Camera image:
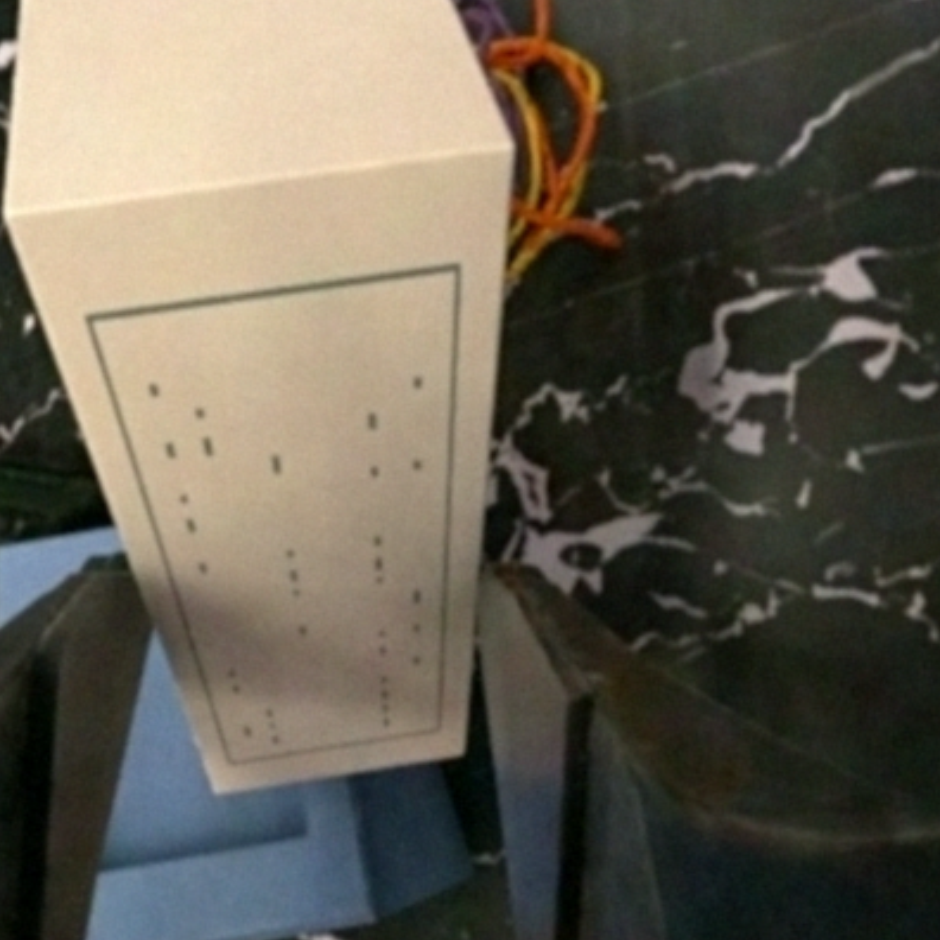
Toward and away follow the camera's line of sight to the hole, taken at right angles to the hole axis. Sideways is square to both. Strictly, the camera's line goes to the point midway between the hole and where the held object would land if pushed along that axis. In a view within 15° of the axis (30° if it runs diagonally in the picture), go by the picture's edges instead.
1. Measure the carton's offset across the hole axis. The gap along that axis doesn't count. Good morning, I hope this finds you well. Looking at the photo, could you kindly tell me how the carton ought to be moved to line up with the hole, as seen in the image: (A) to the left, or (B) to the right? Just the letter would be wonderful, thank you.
A

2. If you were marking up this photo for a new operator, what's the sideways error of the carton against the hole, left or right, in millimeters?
Right, 30.9 mm

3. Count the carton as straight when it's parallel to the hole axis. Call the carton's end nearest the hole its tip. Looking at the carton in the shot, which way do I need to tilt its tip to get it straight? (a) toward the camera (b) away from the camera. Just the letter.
b

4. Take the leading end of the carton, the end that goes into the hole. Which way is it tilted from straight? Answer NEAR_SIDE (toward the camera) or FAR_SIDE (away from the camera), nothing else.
NEAR_SIDE

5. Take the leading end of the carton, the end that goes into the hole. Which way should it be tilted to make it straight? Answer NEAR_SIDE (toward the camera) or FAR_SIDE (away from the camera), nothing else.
FAR_SIDE

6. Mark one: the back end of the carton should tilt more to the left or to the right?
left

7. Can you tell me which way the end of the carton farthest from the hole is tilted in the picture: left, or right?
Right

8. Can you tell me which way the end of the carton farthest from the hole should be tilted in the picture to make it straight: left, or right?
Left
